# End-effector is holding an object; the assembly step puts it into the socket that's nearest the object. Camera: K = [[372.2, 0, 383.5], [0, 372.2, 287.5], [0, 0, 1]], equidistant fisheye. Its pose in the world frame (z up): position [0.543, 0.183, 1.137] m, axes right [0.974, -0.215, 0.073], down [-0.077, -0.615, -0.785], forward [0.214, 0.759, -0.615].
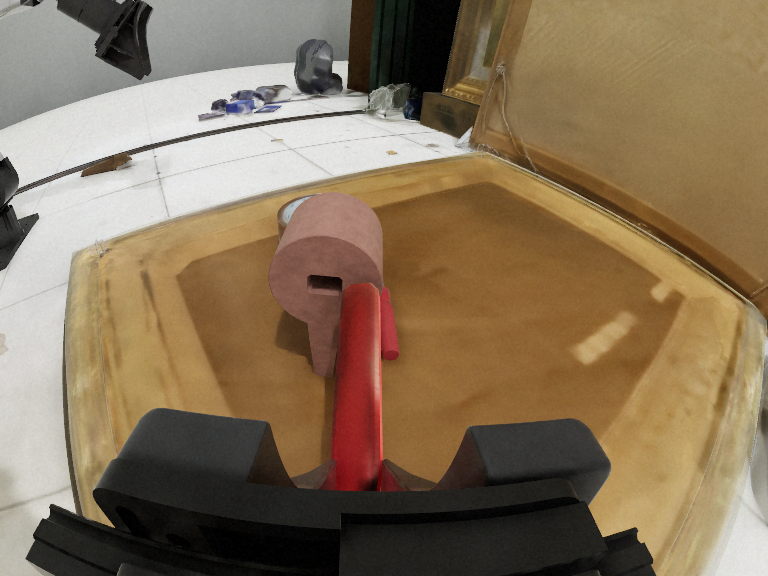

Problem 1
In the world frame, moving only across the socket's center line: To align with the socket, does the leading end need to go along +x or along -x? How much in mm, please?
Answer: 22.5 mm -x
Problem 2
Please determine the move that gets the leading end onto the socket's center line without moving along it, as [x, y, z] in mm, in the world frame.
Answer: [-22.5, 4.8, -6.2]
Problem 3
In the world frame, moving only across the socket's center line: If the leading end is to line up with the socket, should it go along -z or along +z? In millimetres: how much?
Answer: 6.2 mm -z
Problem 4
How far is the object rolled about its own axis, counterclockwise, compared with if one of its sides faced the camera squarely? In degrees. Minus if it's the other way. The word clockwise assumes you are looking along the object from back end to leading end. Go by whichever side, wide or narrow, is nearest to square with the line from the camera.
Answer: 10
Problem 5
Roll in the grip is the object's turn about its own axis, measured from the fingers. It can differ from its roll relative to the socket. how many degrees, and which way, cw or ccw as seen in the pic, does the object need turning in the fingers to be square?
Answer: 10° cw
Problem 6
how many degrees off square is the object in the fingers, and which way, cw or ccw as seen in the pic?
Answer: 10° ccw
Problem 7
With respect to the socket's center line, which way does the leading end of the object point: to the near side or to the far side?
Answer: near side
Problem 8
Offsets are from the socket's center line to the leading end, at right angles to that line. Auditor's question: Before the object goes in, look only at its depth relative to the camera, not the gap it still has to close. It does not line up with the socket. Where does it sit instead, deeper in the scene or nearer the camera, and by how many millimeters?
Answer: Nearer the camera, 8.4 mm
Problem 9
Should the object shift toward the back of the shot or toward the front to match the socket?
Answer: Toward the back
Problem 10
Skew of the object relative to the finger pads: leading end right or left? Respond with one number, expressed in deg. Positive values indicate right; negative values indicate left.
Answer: 0
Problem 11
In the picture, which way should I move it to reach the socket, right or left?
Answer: left
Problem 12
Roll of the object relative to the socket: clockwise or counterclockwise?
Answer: counterclockwise
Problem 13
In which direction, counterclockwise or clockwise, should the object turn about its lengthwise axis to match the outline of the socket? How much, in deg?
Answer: 12° clockwise
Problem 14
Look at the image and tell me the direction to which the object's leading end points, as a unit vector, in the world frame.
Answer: [0.20, 0.97, 0.12]
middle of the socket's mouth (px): (324, 285)
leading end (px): (361, 289)
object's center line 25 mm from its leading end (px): (360, 322)
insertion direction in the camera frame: [-0.01, -0.62, 0.79]
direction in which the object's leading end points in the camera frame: [-0.01, -0.70, 0.71]
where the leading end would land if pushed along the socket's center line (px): (362, 279)
